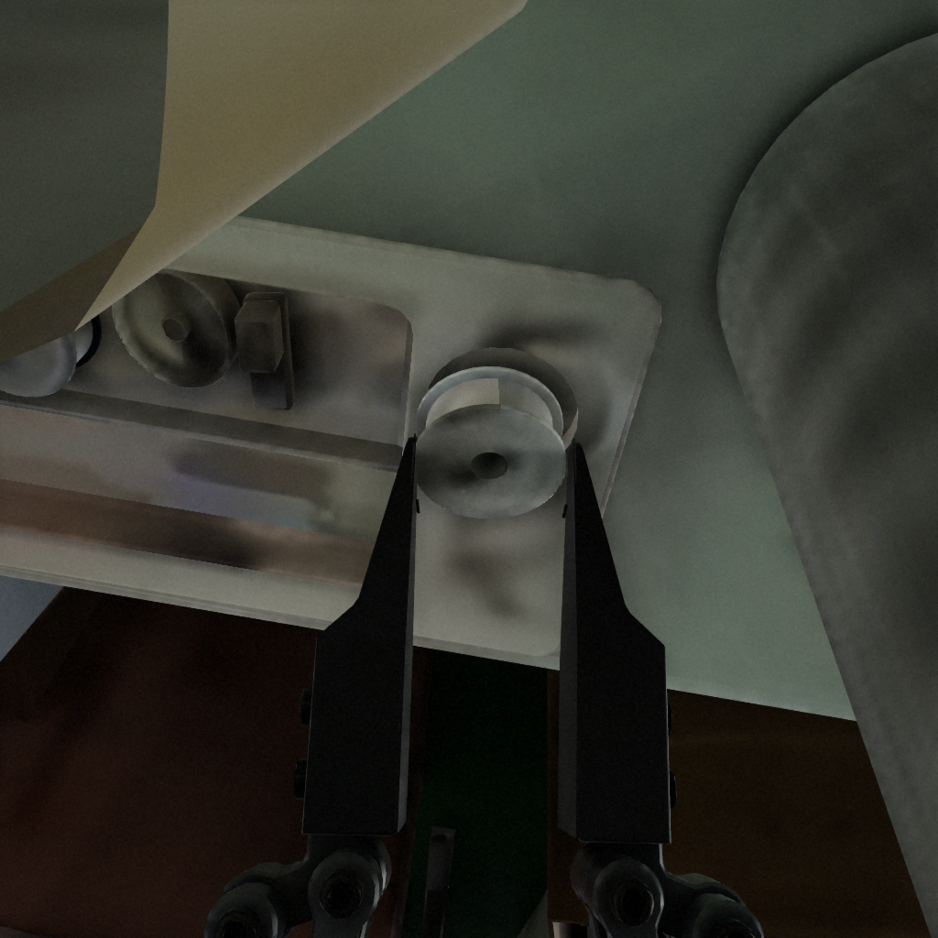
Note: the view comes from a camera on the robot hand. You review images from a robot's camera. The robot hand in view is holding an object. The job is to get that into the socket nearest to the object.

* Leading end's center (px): [489, 424]
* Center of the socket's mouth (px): [500, 415]
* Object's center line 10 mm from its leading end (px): [489, 464]
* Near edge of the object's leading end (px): [498, 365]
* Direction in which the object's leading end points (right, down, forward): [0.02, -0.69, 0.72]
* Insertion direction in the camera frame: [0.11, -0.60, 0.79]
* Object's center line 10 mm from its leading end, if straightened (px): [483, 458]
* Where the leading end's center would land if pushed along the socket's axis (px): [491, 413]
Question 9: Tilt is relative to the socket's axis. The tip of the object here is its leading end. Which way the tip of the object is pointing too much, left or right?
It points too much to the left.
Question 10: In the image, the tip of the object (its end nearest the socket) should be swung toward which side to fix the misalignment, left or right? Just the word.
right
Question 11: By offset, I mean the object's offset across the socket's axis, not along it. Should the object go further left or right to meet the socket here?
right
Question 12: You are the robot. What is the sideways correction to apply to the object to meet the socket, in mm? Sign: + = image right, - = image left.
+1.6 mm
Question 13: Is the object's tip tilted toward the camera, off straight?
Yes.
